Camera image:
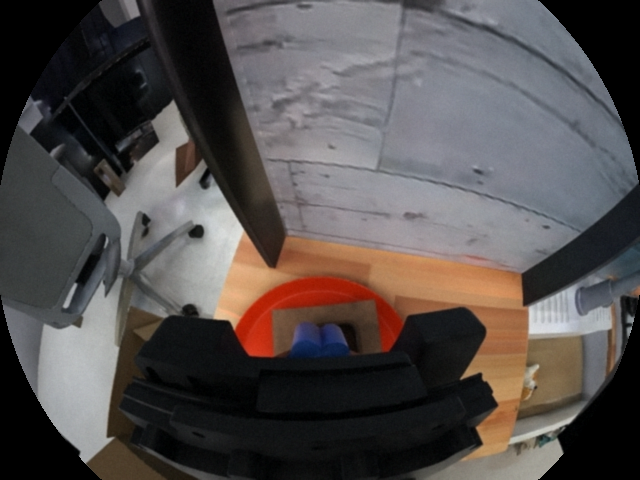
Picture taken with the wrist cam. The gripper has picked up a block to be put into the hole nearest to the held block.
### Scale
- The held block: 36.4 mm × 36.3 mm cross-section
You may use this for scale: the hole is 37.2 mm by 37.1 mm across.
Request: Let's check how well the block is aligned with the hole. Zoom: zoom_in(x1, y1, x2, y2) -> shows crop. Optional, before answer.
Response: zoom_in(250, 280, 400, 430)
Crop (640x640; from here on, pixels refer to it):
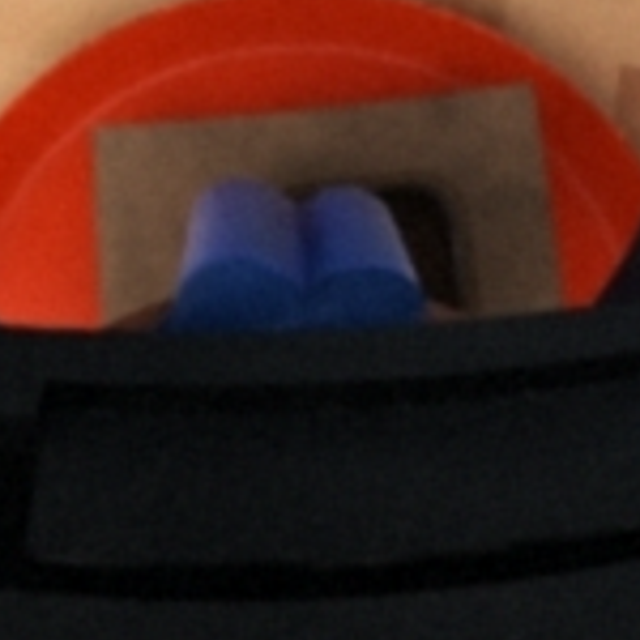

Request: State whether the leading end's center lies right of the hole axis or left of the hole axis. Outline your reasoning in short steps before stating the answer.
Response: Leading end at [287, 274], hole at [371, 276]
Gap along the axis ≈ 19.5 mm
Pushed straight in, it lands at [296, 273]
Its miss has a component of 75.1 px left
Scale that way ≈ 5.02 px/mm
Offset = 75.1 / 5.02 = 15.0 mm
So: left

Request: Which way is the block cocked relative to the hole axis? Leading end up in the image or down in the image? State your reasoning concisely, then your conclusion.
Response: Leading end at [287, 274]
20 mm back along its center line: [291, 320]
If it were straight, that would be at [277, 276]
The difference has a component of 44.6 px down in the image
At about 6.0 px/mm, that's 44.6 / 6.0 = 7.4 mm
Its back end leans asin(7.4 / 20) = 22° that way, so its leading end points up in the image
So: up

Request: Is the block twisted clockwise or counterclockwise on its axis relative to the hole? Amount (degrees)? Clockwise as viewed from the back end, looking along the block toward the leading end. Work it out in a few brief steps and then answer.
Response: Across its leading end, its midline runs from [187, 265] to [387, 281]
Matched to the hole, that would run from [187, 282] to [387, 263]
So it's rolled about 11° clockwise
So: clockwise, 11 deg

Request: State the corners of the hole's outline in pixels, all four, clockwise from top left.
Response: [270, 196], [452, 176], [473, 354], [286, 374]

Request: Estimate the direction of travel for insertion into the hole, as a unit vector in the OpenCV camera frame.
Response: [0.07, 0.44, 0.90]

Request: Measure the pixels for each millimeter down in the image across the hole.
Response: 4.9

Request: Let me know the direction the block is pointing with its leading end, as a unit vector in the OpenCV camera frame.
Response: [-0.04, 0.08, 1.00]

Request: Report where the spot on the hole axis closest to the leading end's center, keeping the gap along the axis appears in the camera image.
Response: [371, 277]
